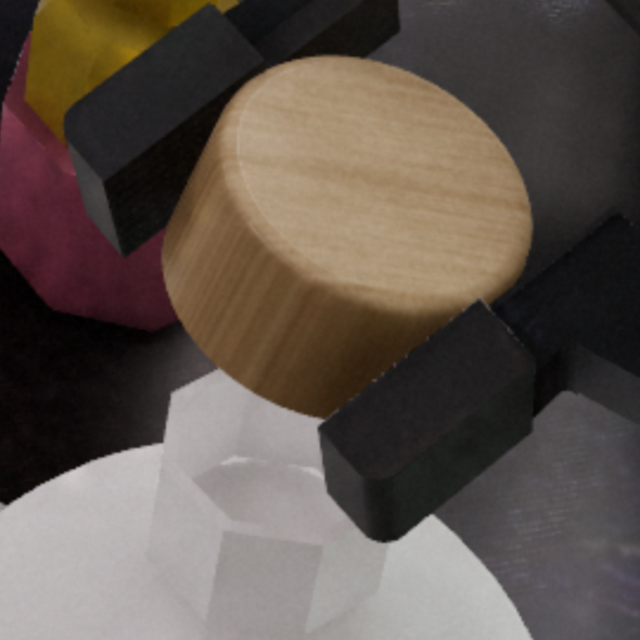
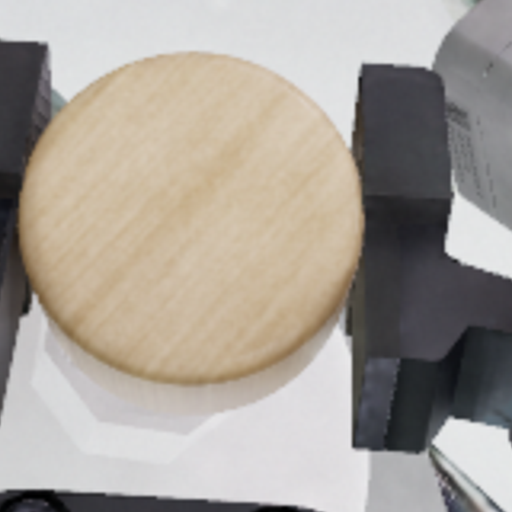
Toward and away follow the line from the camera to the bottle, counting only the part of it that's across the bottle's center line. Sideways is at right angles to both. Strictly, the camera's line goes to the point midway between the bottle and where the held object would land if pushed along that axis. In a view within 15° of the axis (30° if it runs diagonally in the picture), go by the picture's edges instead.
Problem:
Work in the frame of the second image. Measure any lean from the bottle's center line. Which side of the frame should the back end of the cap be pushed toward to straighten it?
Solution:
Right
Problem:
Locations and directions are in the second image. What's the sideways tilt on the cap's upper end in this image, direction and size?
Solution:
Left, 8°
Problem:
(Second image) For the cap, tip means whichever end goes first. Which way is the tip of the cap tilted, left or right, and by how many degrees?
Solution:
Right, 8 degrees
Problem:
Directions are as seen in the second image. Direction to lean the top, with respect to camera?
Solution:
Away from the camera.
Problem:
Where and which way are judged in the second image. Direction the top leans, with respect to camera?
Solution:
Toward the camera.
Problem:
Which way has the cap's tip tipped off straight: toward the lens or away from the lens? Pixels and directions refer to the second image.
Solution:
Away from the lens, by 9°.
